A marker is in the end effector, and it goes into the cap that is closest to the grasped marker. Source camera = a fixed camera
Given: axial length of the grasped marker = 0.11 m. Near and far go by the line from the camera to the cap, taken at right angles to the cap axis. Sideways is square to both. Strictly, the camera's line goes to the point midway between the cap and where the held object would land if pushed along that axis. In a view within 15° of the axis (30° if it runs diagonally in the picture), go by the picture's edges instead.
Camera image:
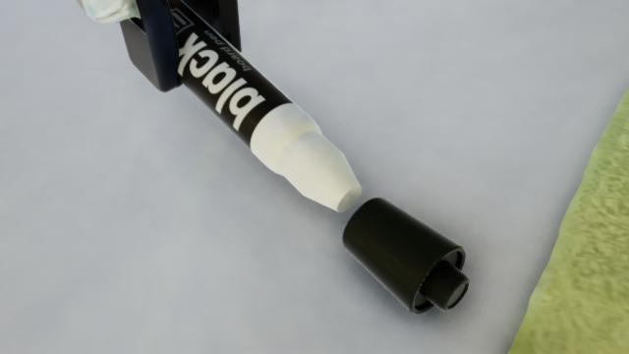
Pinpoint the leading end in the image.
(349, 199)
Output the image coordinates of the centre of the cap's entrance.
(365, 224)
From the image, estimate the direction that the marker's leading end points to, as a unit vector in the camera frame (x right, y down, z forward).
[0.64, 0.62, -0.45]
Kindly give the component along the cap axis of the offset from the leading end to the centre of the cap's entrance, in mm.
6
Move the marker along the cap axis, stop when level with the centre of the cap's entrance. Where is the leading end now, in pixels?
(366, 212)
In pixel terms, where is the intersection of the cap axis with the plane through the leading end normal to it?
(349, 211)
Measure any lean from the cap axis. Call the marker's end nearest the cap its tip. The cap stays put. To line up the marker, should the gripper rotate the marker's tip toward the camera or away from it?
Rotate the tip 7° toward the camera.
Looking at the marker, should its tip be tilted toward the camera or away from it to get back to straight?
toward
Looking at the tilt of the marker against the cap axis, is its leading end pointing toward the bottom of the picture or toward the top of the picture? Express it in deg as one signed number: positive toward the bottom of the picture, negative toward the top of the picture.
6
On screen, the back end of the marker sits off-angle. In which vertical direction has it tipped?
Up
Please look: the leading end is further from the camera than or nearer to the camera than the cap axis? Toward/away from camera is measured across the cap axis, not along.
nearer
